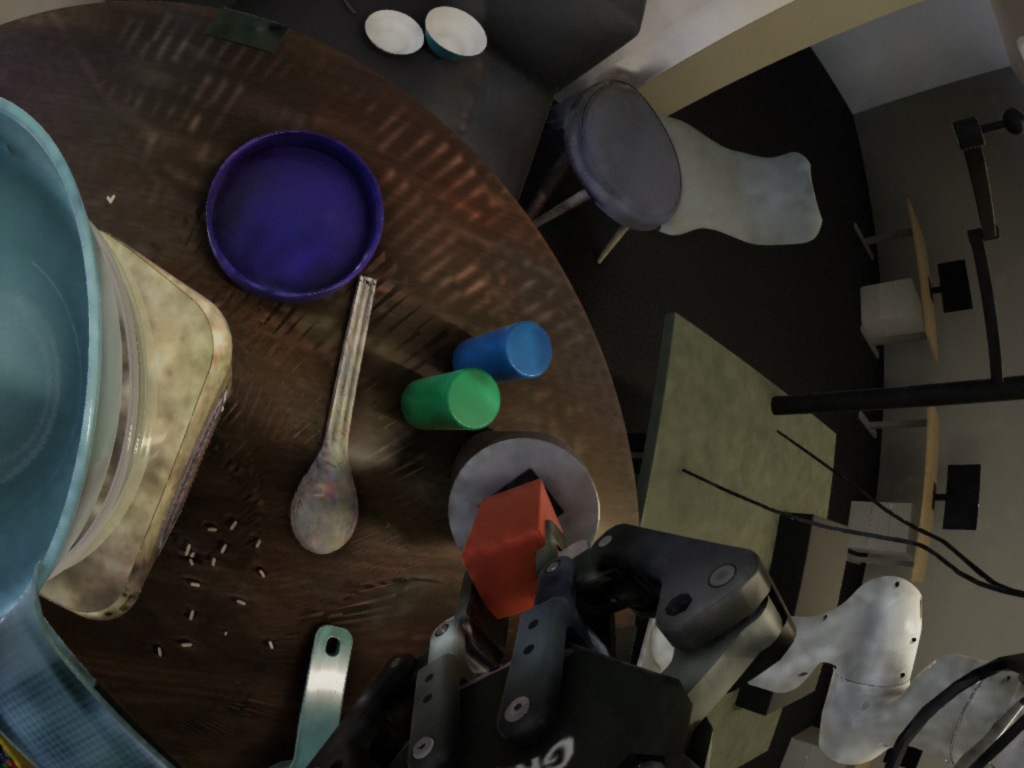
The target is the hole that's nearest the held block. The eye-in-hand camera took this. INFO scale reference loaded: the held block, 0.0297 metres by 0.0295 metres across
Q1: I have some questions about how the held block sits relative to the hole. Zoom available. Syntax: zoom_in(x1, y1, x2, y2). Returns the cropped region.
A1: zoom_in(410, 410, 610, 610)
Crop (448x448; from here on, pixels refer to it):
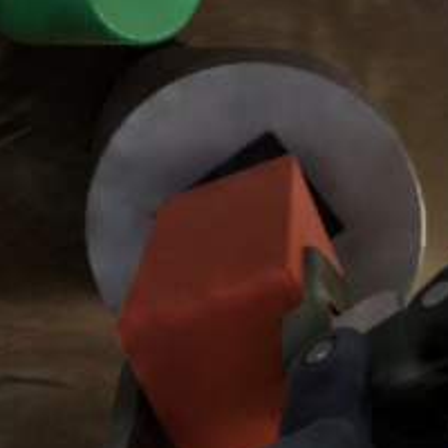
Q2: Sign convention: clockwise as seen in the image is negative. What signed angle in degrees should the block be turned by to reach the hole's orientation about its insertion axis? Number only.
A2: 15.1
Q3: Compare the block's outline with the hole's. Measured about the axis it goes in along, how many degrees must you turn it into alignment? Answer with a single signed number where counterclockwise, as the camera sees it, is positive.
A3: +15.1 degrees
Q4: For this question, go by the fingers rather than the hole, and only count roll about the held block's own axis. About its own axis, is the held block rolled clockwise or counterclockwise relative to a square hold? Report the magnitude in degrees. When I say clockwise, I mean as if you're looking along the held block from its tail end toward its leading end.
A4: 14.3 deg clockwise
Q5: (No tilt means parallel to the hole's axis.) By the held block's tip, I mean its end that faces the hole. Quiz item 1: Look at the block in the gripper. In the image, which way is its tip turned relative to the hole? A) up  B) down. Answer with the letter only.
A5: A
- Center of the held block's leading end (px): [252, 237]
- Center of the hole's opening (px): [254, 233]
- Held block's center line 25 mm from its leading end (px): [245, 287]
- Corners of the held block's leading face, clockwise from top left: [159, 198], [293, 150], [344, 275], [213, 319]
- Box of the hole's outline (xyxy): [147, 128, 361, 333]
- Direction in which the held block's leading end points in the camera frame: [0.07, -0.11, 0.99]
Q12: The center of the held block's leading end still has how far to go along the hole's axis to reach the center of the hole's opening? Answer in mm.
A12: Hard to tell from nearly end-on: about 1 to 25 mm. A look from the side would help.
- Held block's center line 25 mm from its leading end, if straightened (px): [245, 271]
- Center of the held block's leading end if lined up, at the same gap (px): [252, 238]
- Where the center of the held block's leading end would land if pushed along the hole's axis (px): [253, 232]
